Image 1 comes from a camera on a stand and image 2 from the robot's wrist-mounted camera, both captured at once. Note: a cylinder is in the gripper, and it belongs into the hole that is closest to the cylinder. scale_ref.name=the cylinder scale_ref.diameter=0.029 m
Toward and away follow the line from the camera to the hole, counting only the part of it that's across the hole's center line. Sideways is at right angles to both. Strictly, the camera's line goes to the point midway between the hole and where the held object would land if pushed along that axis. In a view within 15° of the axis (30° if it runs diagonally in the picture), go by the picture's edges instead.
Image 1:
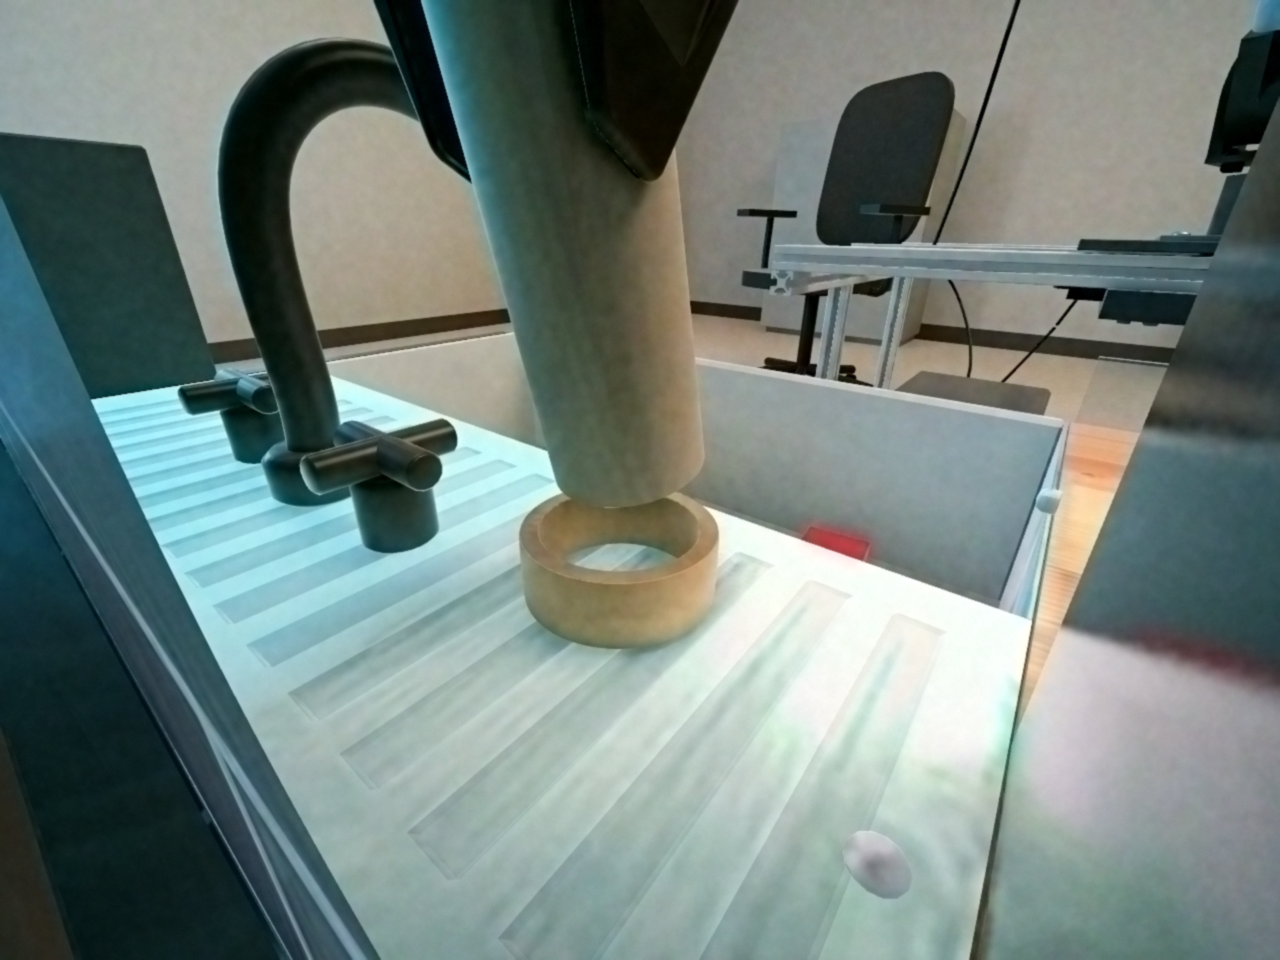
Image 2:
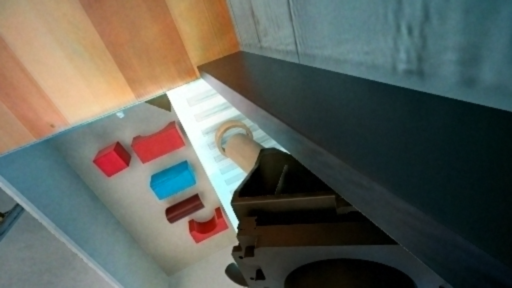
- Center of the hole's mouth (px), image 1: (619, 524)
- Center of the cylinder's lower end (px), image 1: (629, 463)
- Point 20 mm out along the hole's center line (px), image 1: (619, 432)
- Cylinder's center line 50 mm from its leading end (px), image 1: (574, 169)
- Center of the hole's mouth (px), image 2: (235, 142)
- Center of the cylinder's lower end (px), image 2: (237, 146)
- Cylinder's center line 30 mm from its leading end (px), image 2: (252, 157)
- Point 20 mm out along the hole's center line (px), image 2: (240, 150)
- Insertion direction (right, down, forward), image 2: [-0.32, -0.41, 0.85]
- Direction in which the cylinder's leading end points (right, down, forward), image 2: [-0.52, -0.34, 0.78]
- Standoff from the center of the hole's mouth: 1.38 cm
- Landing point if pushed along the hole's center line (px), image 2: (234, 141)
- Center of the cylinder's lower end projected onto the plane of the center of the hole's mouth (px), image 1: (629, 525)
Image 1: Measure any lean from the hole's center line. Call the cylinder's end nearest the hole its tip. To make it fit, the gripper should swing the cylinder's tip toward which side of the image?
Left
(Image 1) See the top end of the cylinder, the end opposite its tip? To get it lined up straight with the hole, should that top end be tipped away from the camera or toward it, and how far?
Away from the camera, 8 degrees.
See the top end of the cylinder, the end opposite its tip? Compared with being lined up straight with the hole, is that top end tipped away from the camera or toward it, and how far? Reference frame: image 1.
Toward the camera, 8 degrees.
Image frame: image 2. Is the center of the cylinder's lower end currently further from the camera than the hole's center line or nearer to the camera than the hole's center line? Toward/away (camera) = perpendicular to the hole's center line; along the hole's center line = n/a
Nearer
